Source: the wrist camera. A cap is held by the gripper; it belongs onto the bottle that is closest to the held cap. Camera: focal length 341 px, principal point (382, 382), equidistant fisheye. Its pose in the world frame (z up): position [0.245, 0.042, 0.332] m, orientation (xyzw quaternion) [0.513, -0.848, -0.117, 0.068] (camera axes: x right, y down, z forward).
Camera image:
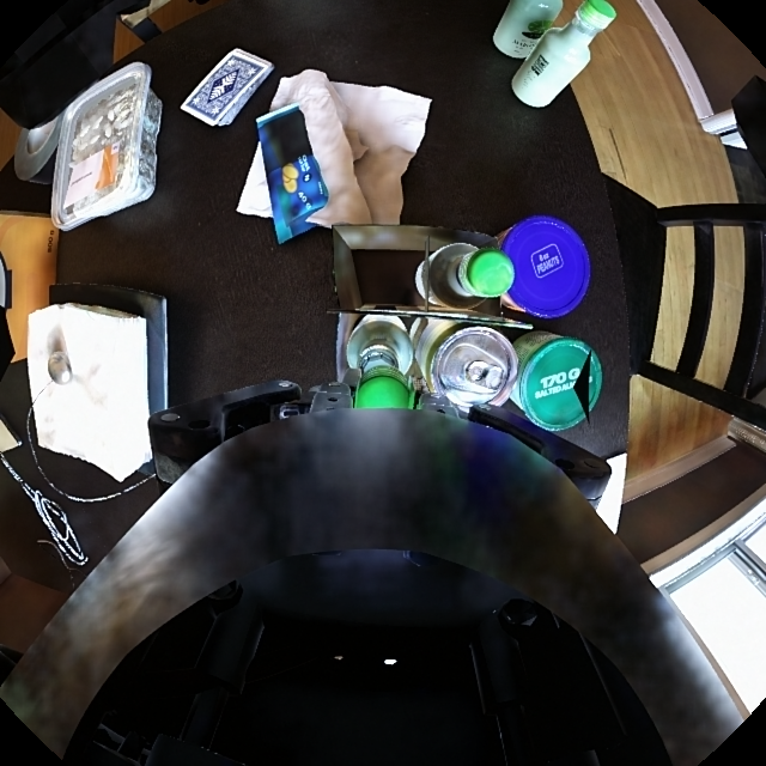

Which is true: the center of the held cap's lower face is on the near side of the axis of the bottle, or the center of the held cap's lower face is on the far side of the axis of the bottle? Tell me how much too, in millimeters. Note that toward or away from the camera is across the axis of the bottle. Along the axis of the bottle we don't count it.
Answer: far side, 5.0 mm
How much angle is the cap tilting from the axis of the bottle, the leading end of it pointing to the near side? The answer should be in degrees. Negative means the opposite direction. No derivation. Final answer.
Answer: 3
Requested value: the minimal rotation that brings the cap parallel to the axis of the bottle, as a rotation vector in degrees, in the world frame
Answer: [2, 2, 0]
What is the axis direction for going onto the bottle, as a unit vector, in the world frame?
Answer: [0.00, 0.00, -1.00]
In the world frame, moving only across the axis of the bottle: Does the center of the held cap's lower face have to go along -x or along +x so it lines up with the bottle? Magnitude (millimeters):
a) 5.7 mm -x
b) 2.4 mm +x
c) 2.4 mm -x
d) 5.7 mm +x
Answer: d
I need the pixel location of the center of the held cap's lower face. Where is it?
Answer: (383, 388)
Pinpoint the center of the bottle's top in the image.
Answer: (378, 376)
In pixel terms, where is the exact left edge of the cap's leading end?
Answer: (357, 387)
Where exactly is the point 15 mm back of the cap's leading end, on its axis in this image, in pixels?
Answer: (382, 399)
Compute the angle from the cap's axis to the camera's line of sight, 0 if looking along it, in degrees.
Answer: 20 degrees
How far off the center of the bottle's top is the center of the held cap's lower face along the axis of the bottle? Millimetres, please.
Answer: Can't tell exactly when looking along the axis: about 0 to 12 mm. A side view would settle it.
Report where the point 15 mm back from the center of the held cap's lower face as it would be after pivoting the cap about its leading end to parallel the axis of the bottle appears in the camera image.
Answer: (383, 398)
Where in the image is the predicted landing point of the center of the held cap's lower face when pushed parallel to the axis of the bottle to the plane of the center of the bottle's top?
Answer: (383, 385)
